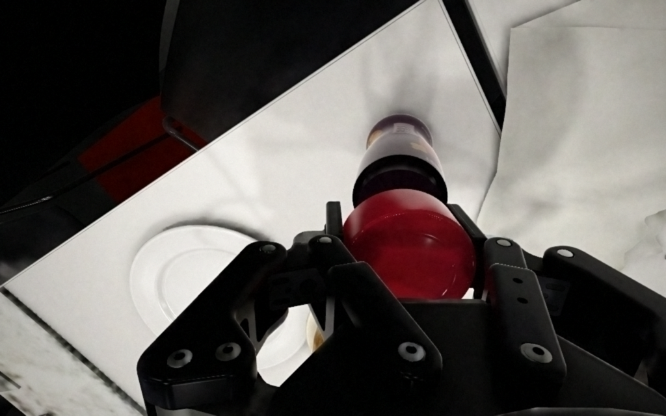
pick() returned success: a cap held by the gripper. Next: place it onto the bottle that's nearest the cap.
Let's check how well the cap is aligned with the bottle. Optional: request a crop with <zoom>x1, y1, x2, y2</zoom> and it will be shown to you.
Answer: <zoom>300, 130, 520, 350</zoom>
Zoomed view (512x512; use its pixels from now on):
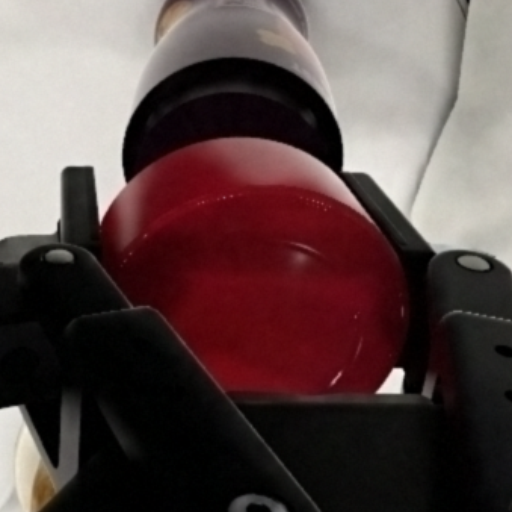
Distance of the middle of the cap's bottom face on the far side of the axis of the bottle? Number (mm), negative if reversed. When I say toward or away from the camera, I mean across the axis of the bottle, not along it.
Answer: +0.1
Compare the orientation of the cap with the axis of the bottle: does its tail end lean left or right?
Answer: right
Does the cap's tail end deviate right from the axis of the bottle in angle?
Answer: yes
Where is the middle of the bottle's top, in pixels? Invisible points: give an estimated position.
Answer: [230, 184]
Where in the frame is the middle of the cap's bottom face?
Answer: [228, 265]
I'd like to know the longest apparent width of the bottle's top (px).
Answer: 200 px
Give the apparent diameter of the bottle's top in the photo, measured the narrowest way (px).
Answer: 175 px
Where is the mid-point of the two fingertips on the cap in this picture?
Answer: [208, 207]
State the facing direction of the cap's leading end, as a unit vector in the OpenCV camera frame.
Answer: [-0.01, -0.40, 0.92]
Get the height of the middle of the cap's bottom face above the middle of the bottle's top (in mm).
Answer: 32.1 mm
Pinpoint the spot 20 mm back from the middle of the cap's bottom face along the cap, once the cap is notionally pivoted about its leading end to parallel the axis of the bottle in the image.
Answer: [228, 333]
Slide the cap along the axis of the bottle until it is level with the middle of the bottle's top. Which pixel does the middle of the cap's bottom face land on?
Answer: [228, 185]
